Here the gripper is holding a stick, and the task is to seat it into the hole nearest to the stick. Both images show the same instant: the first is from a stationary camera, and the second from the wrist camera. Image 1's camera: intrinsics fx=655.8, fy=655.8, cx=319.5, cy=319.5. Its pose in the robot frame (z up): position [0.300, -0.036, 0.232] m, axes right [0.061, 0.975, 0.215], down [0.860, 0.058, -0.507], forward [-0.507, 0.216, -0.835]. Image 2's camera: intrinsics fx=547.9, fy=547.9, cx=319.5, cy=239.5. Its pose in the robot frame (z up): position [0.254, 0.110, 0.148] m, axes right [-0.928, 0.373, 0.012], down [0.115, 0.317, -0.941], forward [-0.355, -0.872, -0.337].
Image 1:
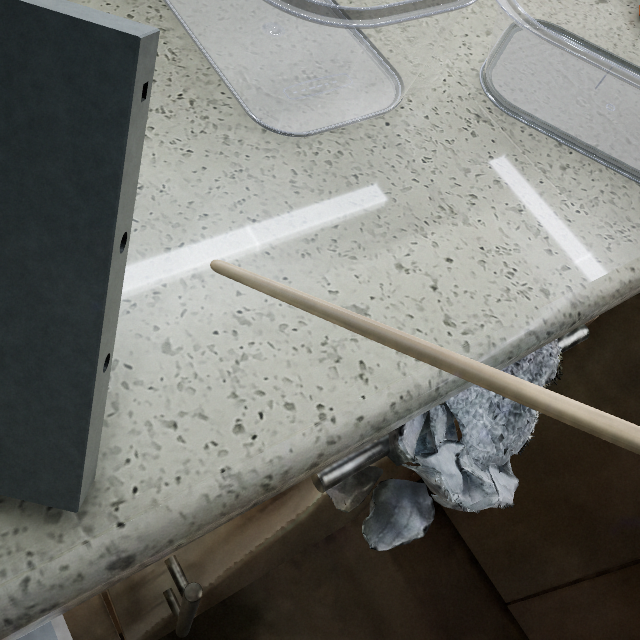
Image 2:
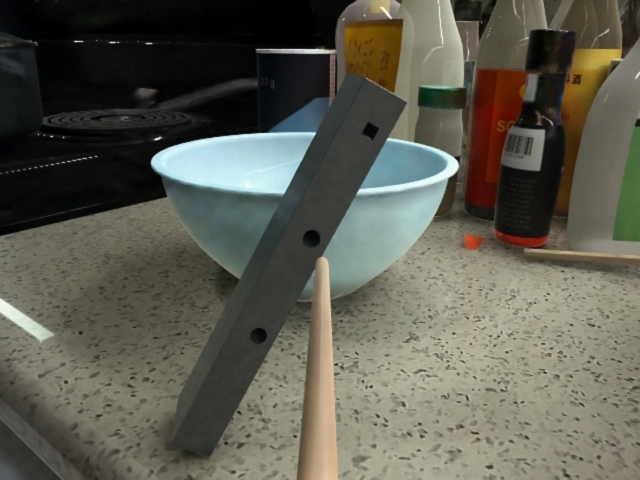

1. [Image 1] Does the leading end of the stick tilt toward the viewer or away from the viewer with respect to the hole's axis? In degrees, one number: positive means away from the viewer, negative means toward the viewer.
5
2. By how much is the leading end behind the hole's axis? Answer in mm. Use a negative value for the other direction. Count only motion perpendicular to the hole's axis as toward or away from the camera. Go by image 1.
-1.2
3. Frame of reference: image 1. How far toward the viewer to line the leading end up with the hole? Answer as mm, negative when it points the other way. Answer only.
-1.2
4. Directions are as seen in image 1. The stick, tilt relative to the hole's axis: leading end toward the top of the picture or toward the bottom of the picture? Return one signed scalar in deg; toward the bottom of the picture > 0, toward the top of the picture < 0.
-7
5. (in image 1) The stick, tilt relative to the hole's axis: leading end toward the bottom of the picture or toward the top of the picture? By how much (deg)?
7° up
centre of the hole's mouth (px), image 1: [123, 242]
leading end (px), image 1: [210, 263]
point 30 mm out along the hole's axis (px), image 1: [233, 272]
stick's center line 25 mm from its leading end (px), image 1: [297, 298]
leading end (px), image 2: [322, 260]
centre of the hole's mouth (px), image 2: [311, 238]
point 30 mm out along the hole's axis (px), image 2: [325, 274]
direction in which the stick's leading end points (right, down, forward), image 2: [0.01, -0.33, 0.94]
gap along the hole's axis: 23.6 mm
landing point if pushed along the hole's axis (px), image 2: [311, 234]
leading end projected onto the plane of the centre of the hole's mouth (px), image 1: [123, 239]
